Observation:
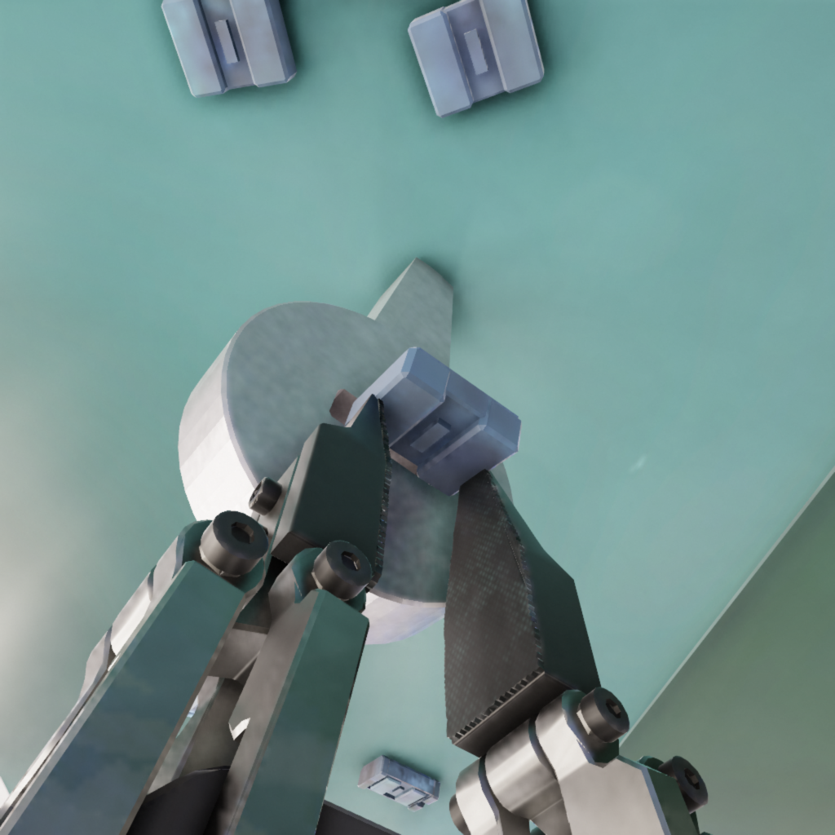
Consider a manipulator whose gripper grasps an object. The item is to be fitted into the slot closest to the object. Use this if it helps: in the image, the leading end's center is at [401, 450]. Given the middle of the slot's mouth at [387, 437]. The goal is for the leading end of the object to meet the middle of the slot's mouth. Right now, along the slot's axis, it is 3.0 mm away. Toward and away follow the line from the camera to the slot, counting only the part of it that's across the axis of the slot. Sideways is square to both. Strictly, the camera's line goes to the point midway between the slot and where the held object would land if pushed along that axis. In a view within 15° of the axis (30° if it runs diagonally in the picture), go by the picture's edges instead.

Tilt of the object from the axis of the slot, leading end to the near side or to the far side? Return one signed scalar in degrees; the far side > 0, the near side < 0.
8

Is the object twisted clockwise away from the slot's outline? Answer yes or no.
No

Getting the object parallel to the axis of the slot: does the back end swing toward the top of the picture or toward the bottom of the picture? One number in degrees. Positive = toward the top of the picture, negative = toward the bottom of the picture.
1

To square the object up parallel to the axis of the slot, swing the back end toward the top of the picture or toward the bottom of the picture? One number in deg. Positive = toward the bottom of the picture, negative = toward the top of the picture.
-1

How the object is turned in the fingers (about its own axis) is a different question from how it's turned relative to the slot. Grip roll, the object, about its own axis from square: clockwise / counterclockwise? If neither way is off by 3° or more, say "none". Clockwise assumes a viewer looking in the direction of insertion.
none

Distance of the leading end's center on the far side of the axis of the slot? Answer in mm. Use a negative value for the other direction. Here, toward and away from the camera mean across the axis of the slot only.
-3.4

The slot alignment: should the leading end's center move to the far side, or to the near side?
Far side

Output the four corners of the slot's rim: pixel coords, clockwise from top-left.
[339, 385], [440, 458], [435, 488], [328, 413]

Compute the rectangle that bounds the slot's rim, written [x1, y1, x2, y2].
[328, 385, 440, 488]

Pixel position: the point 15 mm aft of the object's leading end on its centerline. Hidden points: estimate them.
[441, 417]

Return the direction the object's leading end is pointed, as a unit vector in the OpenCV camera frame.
[-0.57, 0.48, 0.67]

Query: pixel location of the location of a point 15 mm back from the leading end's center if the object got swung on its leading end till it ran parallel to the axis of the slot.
[444, 412]

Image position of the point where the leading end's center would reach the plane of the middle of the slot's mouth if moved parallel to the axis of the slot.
[393, 457]

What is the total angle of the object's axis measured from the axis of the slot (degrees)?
8°
